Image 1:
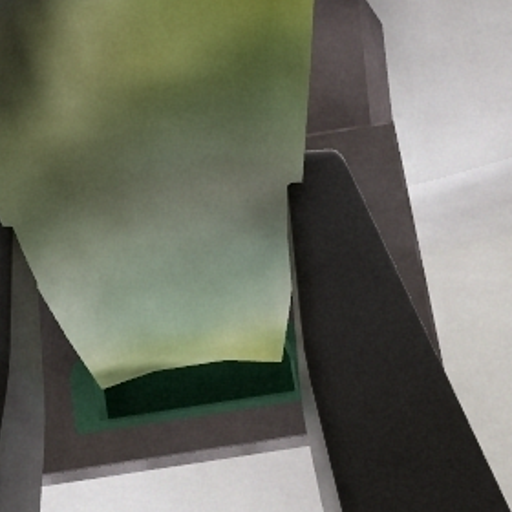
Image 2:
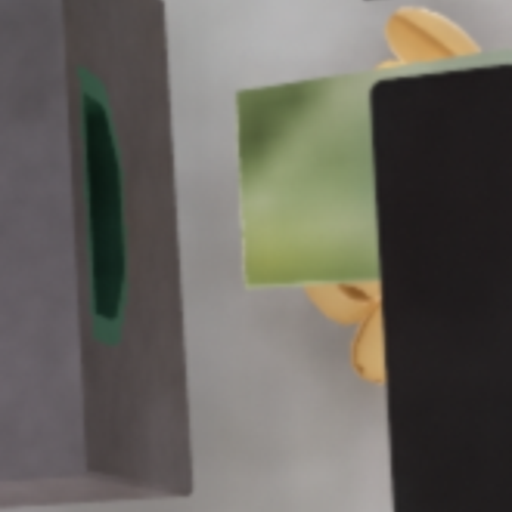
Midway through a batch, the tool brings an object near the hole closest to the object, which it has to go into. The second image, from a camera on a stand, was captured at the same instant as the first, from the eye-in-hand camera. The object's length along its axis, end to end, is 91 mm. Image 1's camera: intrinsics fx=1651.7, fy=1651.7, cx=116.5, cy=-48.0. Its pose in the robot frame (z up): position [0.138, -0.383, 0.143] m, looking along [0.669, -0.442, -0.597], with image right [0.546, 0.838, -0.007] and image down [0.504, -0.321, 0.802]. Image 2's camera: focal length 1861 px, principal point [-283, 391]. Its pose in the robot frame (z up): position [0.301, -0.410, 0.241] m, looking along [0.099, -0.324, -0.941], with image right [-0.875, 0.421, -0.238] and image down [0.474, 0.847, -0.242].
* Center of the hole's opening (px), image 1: [192, 362]
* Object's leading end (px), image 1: [188, 351]
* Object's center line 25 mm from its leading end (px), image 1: [170, 265]
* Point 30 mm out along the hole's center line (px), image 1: [177, 332]
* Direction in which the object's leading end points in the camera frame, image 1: [0.10, 0.50, 0.86]
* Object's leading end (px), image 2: [237, 193]
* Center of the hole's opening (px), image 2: [105, 210]
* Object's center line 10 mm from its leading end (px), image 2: [355, 182]
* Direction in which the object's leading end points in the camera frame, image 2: [-0.94, 0.06, 0.35]
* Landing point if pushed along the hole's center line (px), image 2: [106, 212]
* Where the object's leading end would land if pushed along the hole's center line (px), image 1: [193, 362]
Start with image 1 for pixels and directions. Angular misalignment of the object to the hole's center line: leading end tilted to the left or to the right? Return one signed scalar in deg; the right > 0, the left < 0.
1
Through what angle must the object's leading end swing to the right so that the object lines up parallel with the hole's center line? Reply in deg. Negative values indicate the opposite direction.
-1
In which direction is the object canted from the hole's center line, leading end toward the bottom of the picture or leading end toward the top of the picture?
Down
